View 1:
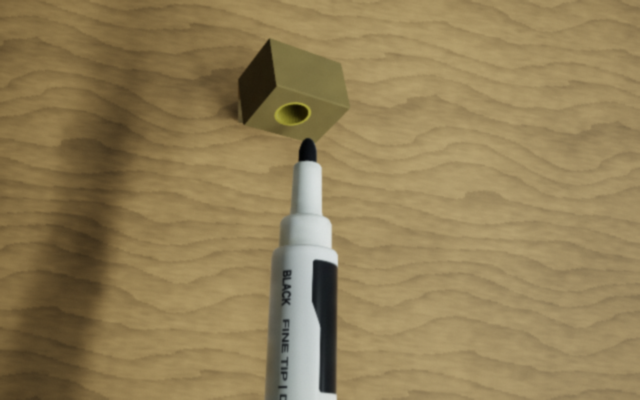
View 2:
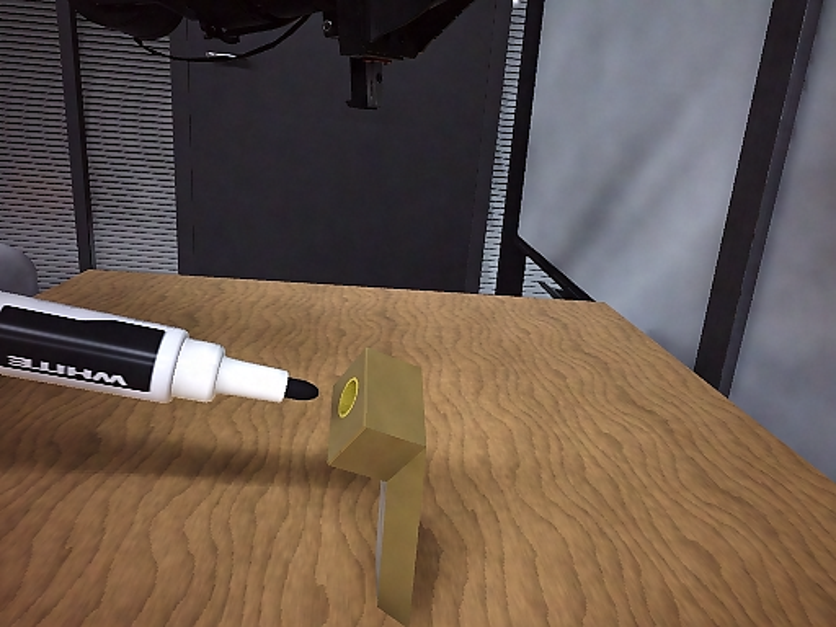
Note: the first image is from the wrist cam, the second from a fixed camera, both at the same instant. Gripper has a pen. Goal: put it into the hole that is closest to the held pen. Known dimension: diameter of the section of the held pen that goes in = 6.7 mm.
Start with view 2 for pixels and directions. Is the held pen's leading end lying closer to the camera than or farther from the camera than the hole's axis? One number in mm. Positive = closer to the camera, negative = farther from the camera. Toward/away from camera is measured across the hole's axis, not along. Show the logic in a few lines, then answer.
View 2: leading end at [318, 393], hole at [348, 397]
View 1: leading end at [308, 138], hole at [292, 114]
Let g be the gap along the axis, d the offset away from view 2's camera, and s the offset downward in view 2
s ≈ 1.2 mm
In view 2 it looks 5.9 mm out along the axis: 0.94 g + 0.35 d = 5.9
In view 1 it looks 2.7 mm across the axis (right is positive): -0.97 d + 0.22 s = 2.7
Solving: g = 7.2 mm, d = -2.5 mm
=> +2.5

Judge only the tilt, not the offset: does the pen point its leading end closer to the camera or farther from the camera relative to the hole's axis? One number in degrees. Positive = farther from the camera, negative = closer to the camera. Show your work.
If it were straight, the pen would be seen about 72° from end-on
It's seen about 84° from end-on
Its rear end leans 84 - 72 = 12° farther from the camera, so its leading end points closer to the camera
=> -12

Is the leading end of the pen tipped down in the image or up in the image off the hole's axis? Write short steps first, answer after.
Leading end at [318, 393]
50 mm back along its center line: [53, 342]
If it were straight, that would be at [53, 304]
The difference has a component of 38.4 px down in the image
At about 5.74 px/mm, that's 38.4 / 5.74 = 6.7 mm
Its rear end leans asin(6.7 / 50) = 8° that way, so its leading end points up in the image
=> up

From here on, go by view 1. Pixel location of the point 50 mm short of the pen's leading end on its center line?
[301, 356]

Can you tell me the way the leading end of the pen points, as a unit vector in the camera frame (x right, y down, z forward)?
[0.02, -0.94, 0.34]

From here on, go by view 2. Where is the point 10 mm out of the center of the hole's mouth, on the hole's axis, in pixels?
[305, 382]

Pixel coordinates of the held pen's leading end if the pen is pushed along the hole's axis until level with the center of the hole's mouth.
[350, 404]

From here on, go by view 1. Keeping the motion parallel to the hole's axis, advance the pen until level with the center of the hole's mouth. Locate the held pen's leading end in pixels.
[304, 114]

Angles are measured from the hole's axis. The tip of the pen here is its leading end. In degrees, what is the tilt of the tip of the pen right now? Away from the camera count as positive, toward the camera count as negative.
-10°

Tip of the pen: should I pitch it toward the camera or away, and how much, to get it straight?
Away, 10°
